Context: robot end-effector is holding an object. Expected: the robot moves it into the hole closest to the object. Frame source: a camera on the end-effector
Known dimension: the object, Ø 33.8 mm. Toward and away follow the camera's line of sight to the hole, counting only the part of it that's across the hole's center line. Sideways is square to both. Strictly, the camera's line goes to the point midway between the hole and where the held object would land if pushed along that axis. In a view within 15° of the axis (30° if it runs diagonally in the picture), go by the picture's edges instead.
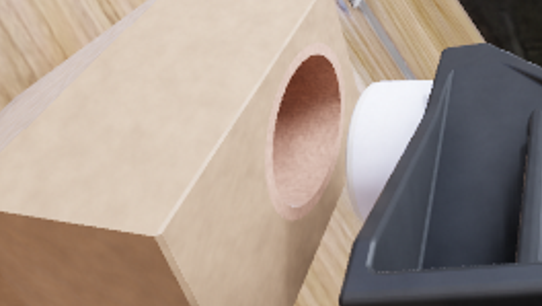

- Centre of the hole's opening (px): (310, 127)
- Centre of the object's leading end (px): (375, 151)
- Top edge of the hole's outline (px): (322, 55)
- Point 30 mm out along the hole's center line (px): (419, 138)
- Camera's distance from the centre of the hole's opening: 17.9 cm
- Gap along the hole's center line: 18.8 mm
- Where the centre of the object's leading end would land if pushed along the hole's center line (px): (308, 144)
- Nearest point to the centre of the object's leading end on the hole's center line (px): (376, 134)
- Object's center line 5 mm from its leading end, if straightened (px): (393, 153)
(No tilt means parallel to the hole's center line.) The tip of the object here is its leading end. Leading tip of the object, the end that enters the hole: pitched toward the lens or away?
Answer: Away
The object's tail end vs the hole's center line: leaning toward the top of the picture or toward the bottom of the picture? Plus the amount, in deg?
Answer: 5° up
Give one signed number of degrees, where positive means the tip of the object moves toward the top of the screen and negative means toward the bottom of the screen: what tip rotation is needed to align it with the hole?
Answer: 5
